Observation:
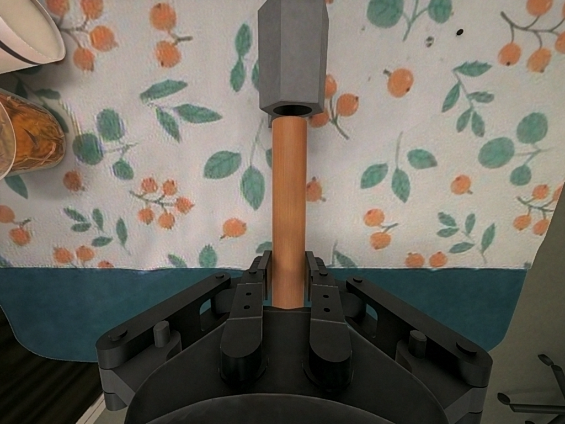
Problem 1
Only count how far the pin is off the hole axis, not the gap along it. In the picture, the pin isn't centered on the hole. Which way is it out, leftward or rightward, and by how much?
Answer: Leftward, 1.8 mm
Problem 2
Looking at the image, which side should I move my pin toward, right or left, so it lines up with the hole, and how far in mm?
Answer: Right, 1.8 mm
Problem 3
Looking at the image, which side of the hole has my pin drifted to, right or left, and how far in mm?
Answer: Left, 1.8 mm
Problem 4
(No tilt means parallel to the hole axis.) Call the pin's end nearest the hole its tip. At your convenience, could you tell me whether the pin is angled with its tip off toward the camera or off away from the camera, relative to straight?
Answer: Away
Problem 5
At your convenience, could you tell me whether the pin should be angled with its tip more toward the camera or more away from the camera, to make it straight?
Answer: Toward
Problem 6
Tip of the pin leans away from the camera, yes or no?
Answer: Yes
